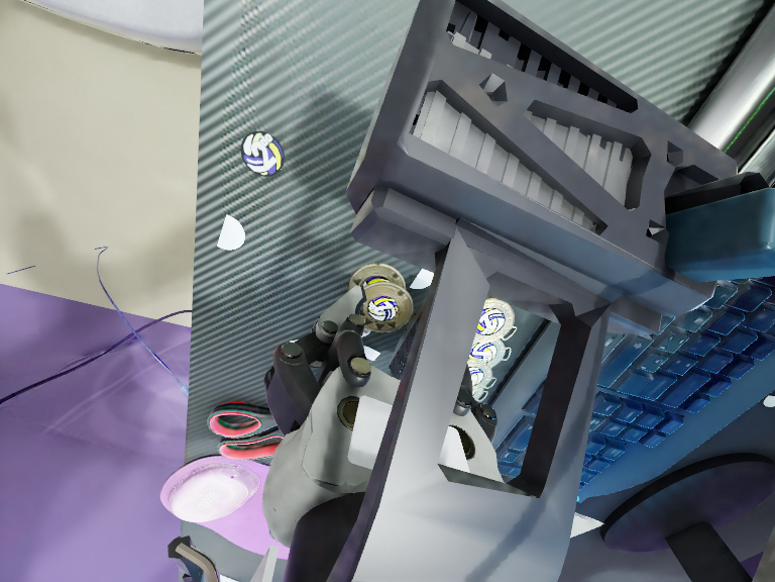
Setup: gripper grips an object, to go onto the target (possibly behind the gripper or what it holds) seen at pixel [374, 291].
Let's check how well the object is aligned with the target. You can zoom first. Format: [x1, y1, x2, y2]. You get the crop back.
[310, 240, 440, 370]
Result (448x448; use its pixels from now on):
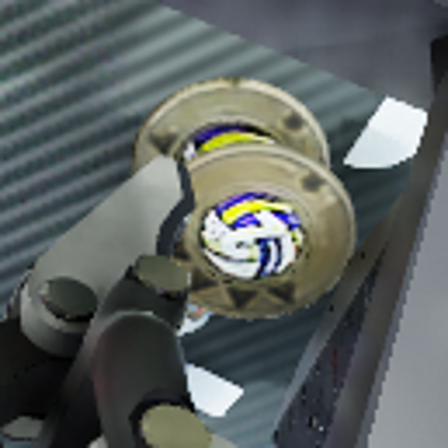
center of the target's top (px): (223, 177)
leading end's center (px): (245, 237)
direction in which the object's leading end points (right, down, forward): [-0.02, -0.53, 0.85]
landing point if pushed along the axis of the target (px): (244, 201)
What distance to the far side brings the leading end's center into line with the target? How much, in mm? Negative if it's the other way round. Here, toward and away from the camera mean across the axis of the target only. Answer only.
-5
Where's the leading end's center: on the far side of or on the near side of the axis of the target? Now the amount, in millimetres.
far side, 5 mm
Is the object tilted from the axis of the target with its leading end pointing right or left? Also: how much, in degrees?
0 degrees
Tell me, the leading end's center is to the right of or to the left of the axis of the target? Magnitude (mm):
right, 4 mm
